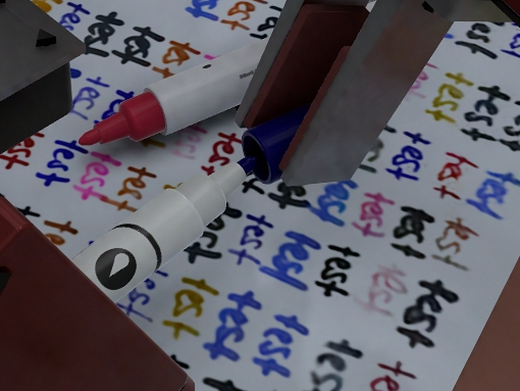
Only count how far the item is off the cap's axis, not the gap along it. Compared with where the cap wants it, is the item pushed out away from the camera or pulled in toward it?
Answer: Pulled in

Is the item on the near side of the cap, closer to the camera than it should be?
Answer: Yes

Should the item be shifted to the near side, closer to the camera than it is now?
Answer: No

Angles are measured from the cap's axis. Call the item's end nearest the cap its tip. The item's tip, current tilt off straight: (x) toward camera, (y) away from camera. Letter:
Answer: y

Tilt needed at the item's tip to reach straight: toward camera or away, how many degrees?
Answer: Toward, 6°

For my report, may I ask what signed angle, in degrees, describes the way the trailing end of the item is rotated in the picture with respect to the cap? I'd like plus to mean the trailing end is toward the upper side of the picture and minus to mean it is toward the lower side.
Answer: -12°

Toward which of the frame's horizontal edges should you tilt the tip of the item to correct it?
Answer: Toward the bottom edge
